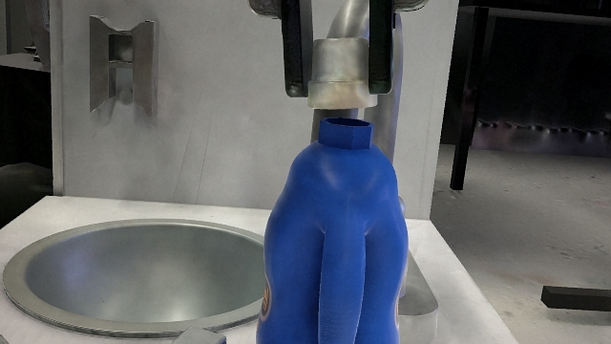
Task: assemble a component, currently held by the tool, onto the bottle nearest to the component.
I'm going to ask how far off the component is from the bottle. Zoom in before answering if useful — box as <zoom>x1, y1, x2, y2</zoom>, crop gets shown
<zoom>270, 0, 400, 130</zoom>
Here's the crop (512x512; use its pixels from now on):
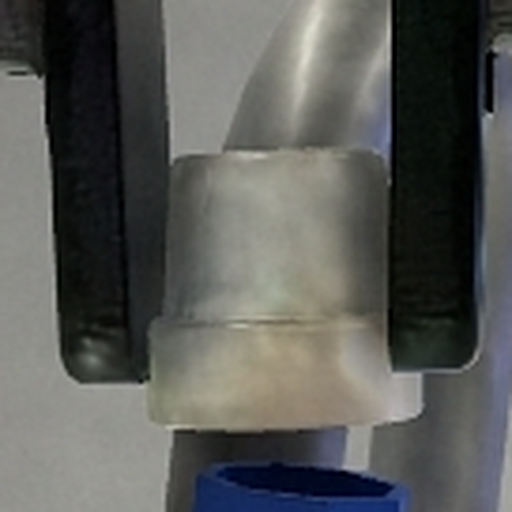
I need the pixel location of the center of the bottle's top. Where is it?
[304, 479]
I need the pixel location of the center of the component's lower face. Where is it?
[284, 418]
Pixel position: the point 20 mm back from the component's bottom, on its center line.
[280, 193]
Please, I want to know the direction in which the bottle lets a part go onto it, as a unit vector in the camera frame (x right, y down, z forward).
[-0.08, 0.97, 0.24]
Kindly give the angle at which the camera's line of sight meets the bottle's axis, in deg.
81°
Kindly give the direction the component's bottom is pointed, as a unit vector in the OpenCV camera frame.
[0.03, 0.98, 0.21]
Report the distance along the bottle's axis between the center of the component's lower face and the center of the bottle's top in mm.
5 mm
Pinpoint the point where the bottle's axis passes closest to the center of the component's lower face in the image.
[309, 421]
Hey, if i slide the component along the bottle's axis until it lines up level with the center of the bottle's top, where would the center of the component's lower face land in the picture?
[278, 477]
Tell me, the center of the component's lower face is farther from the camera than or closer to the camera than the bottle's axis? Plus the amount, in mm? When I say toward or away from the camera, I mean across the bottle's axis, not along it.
Hard to tell from this view: probably between 5 mm closer and 5 mm farther. I'd look again from closer, or from another side.
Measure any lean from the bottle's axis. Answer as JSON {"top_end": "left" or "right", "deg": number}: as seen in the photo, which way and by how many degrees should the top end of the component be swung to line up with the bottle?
{"top_end": "right", "deg": 6}
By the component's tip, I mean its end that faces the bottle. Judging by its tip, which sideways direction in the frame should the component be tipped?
Left
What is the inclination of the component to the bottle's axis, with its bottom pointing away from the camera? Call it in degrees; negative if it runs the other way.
-1
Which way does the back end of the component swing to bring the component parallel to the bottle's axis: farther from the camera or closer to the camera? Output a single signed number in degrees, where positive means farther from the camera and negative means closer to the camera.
-1
